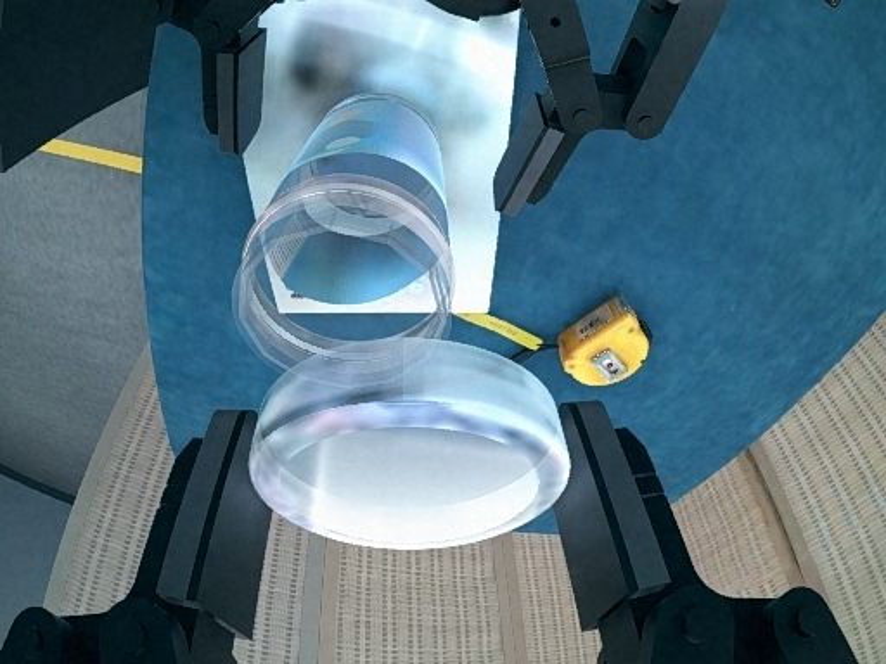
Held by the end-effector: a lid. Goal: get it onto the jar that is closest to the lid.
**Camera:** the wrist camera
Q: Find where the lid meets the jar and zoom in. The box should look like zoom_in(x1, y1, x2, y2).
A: zoom_in(190, 110, 730, 650)
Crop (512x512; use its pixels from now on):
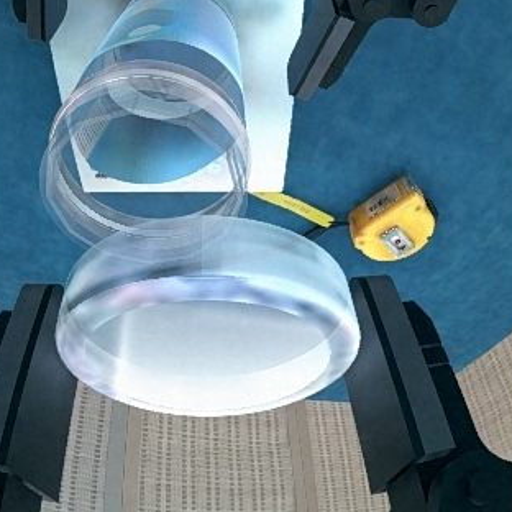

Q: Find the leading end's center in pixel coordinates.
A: x=207, y=318

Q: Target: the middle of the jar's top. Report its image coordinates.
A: x=141, y=200

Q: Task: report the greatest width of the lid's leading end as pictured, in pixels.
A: 282 px

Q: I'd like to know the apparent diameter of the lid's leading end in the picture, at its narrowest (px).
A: 160 px

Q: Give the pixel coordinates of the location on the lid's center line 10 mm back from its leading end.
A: x=207, y=364

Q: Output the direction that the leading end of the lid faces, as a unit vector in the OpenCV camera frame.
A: [-0.05, -0.68, 0.73]

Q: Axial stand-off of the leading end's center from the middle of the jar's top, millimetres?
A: 31.3 mm

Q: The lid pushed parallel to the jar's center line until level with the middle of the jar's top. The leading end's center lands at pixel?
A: x=208, y=209

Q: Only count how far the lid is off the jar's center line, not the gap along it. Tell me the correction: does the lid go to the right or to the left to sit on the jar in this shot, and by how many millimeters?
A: To the left, 16.5 millimeters

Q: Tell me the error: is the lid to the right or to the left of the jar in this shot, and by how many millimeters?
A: To the right, 16.5 millimeters
